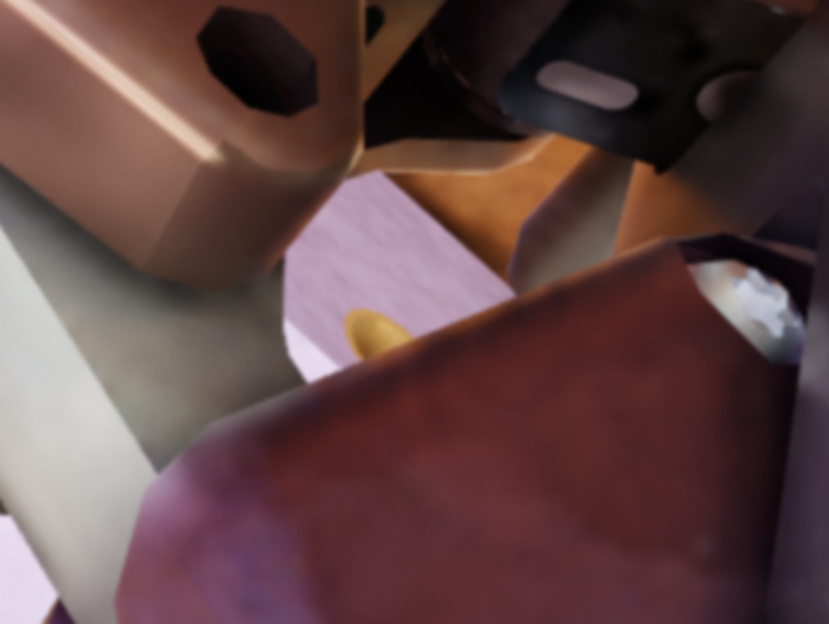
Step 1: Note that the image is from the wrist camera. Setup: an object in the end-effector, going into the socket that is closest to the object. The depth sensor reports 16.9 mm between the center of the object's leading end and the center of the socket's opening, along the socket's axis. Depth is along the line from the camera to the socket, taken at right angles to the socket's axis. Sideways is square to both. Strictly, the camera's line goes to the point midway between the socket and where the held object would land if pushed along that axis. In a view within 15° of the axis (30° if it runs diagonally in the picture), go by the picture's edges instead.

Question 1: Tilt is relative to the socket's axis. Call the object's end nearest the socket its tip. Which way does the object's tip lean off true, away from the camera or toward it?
Away
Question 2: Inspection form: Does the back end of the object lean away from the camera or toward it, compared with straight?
The back end leans 14.8° toward the camera.
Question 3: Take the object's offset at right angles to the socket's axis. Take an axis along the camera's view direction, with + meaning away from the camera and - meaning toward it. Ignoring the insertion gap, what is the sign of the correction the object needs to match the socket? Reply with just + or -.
+
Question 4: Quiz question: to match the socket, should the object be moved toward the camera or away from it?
Away from it
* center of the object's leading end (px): (531, 285)
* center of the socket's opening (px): (392, 354)
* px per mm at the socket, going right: 10.9
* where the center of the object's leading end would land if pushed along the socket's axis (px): (418, 412)
